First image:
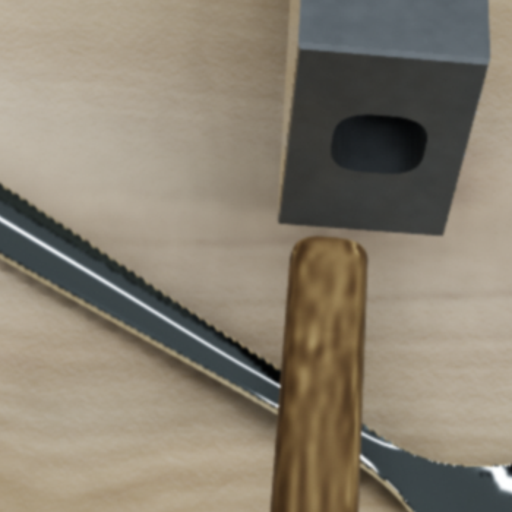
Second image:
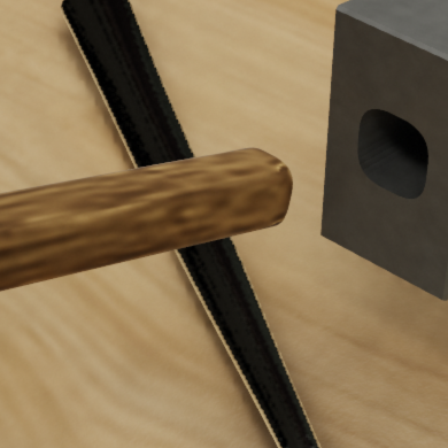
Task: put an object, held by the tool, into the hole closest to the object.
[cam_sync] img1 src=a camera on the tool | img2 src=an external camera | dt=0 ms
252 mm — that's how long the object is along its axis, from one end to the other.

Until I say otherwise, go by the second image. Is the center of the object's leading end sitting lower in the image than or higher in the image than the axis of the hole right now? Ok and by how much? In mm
3.4 mm higher
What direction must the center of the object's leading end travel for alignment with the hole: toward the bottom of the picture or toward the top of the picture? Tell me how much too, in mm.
3.4 mm down
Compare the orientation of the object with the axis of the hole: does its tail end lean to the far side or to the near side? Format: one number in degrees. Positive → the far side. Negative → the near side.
-9
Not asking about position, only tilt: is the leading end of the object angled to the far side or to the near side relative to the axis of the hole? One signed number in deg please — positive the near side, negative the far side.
-9
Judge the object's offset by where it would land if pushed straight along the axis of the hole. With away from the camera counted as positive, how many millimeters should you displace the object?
-3.1 mm
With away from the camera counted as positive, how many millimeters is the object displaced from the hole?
3.1 mm
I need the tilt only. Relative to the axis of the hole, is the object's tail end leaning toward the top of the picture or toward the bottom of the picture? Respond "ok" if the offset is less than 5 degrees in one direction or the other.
up
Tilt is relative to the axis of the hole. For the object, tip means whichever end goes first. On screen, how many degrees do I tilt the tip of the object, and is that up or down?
11°, up
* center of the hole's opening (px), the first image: x=378, y=145
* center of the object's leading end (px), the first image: x=328, y=261
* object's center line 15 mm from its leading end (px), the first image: x=321, y=378
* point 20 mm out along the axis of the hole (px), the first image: x=376, y=316
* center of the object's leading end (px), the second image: x=266, y=185
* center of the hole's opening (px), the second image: x=392, y=154
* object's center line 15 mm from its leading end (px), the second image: x=153, y=210
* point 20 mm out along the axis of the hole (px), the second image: x=262, y=228
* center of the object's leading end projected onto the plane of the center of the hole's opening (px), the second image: x=359, y=136
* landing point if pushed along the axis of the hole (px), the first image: x=332, y=140
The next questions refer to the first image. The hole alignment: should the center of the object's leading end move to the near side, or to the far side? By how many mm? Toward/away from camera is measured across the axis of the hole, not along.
0.6 mm to the far side
